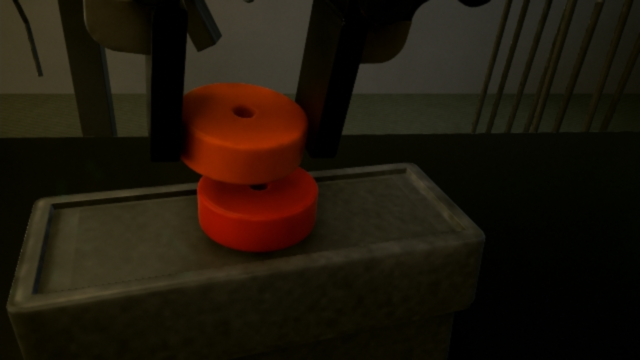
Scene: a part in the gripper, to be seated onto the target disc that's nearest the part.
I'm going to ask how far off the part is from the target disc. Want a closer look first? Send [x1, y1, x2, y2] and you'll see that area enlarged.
[90, 10, 380, 300]
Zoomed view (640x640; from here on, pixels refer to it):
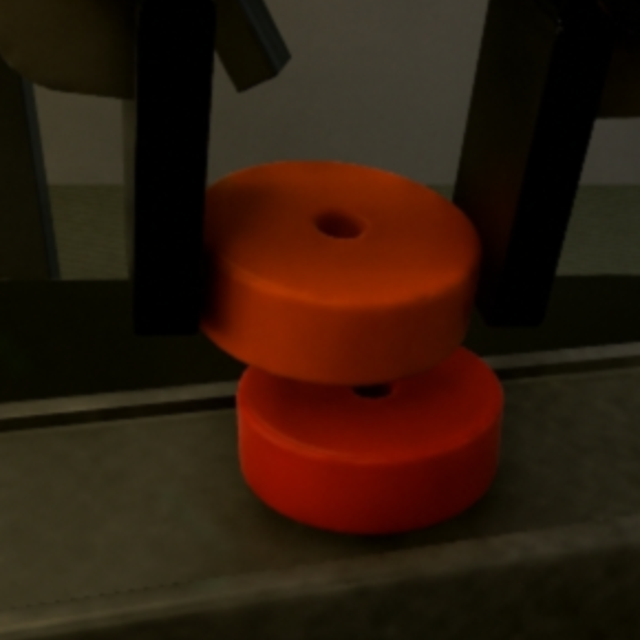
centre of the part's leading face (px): (331, 305)
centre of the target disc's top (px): (372, 382)
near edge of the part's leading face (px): (327, 389)
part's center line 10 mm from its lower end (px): (339, 234)
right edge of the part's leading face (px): (467, 318)
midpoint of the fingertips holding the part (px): (332, 288)
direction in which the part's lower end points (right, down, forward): [-0.19, 0.80, 0.57]
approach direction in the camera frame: [-0.07, 0.86, 0.50]
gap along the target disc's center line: 11.0 mm

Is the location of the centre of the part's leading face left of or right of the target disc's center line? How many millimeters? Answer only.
left, 5.1 mm

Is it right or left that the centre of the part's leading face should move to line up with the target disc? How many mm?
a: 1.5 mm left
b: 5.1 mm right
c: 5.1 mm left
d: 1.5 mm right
b

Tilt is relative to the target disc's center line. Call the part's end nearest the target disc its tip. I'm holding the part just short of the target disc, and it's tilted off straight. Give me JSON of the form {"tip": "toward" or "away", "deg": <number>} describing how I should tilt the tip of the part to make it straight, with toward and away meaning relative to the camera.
{"tip": "toward", "deg": 6}

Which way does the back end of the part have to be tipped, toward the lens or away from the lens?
Away from the lens
